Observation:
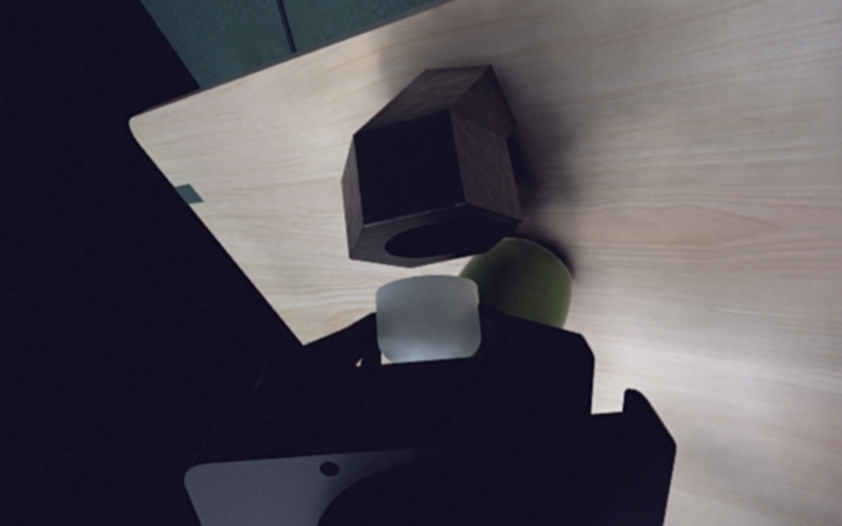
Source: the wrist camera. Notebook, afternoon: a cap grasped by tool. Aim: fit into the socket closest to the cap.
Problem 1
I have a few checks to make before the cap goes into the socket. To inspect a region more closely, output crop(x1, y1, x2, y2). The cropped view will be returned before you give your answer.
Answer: crop(280, 170, 520, 410)
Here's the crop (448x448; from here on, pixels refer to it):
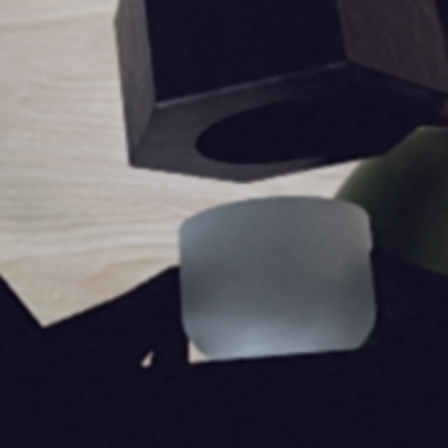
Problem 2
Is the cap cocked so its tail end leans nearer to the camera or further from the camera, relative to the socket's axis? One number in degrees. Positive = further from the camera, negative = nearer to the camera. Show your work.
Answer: If it were straight, the cap would be seen about 77° from end-on
It's seen about 72° from end-on
Its tail end leans 77 - 72 = 5° nearer to the camera, so its leading end points further from the camera
Answer: -5
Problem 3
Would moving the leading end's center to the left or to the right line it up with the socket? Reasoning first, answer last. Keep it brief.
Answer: Leading end at [273, 226], socket at [286, 134]
Gap along the axis ≈ 24.2 mm
Pushed straight in, it lands at [258, 128]
Its miss has a component of 26.7 px to the left
Scale that way ≈ 4.16 px/mm
Offset = 26.7 / 4.16 = 6.4 mm
Answer: right
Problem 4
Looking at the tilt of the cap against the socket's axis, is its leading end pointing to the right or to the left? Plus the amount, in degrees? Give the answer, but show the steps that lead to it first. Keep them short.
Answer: Leading end at [273, 226]
20 mm back along its center line: [278, 312]
If it were straight, that would be at [286, 313]
The difference has a component of 7.1 px to the left
At about 4.52 px/mm, that's 7.1 / 4.52 = 1.6 mm
Its tail end leans asin(1.6 / 20) = 5° that way, so its leading end points to the right
Answer: 5° right
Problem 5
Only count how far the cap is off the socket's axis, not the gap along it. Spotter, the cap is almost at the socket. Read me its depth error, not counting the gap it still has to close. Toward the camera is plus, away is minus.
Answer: +7.8 mm
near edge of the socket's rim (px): [283, 102]
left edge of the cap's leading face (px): [179, 233]
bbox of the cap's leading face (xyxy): [178, 194, 368, 253]
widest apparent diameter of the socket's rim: 185 px
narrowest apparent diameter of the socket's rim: 59 px
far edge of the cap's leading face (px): [277, 252]
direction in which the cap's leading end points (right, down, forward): [-0.06, -0.93, 0.36]
